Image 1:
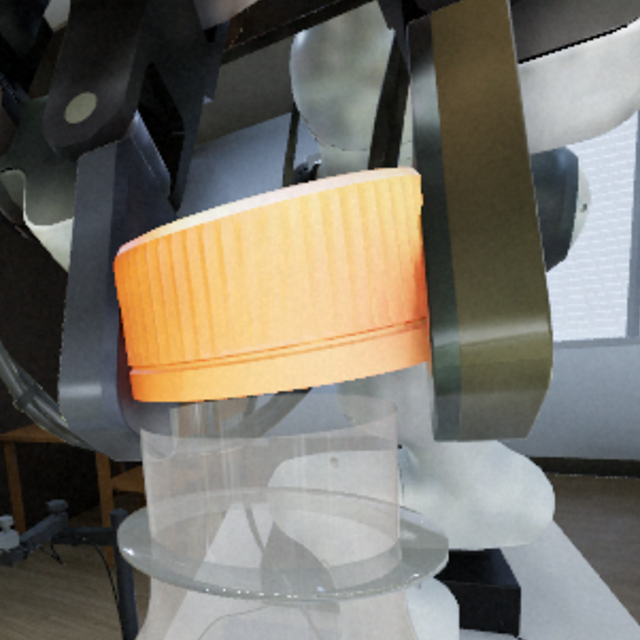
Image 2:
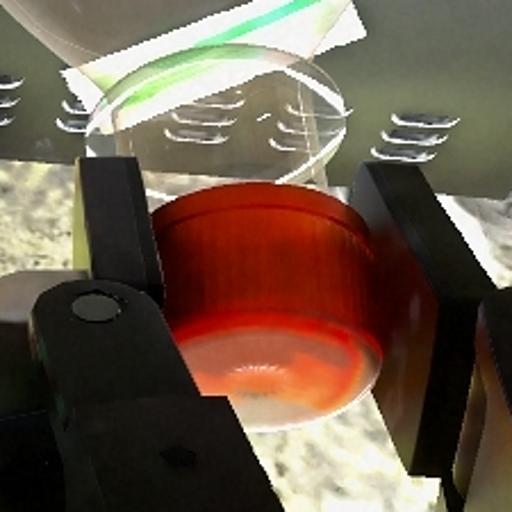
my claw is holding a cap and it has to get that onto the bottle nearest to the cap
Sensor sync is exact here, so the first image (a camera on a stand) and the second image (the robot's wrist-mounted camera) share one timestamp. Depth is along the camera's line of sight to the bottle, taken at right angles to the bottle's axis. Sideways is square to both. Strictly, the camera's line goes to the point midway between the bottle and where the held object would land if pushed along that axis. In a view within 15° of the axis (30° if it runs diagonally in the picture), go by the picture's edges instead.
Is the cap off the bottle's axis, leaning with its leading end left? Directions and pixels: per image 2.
No
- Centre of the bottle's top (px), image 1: [263, 524]
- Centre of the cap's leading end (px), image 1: [271, 372]
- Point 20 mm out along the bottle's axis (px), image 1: [253, 351]
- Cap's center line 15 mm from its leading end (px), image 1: [253, 233]
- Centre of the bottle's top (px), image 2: [215, 141]
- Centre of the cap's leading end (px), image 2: [246, 255]
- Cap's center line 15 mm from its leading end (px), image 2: [254, 366]
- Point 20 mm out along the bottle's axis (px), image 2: [235, 274]
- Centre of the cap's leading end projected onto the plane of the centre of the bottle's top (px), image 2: [228, 139]
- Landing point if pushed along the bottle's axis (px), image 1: [279, 524]
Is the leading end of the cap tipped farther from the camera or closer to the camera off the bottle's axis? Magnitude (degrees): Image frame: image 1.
Closer, 0.4°
